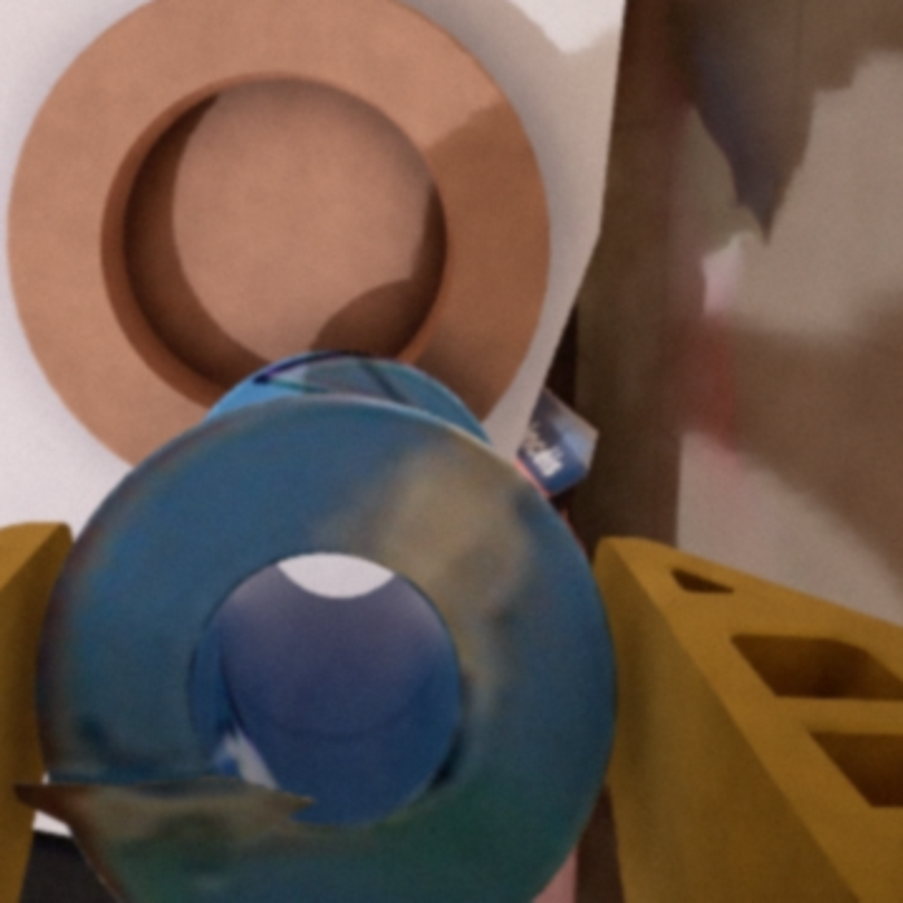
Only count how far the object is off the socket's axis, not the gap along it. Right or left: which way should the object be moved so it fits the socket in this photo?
left
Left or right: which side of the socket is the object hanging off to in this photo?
right
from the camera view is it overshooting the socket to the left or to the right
to the right
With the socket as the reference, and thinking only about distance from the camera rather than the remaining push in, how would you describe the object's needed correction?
Closer to the camera
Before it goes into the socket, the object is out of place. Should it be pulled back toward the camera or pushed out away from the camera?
Pulled back
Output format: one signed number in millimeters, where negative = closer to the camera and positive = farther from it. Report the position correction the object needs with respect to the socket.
-38.4
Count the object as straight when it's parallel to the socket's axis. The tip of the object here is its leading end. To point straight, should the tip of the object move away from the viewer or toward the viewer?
toward
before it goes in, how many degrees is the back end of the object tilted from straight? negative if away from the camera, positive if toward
+9°
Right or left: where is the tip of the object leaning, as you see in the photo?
right
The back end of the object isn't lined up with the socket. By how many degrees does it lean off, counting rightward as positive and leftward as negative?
-2°
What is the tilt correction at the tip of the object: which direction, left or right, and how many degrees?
Left, 2°
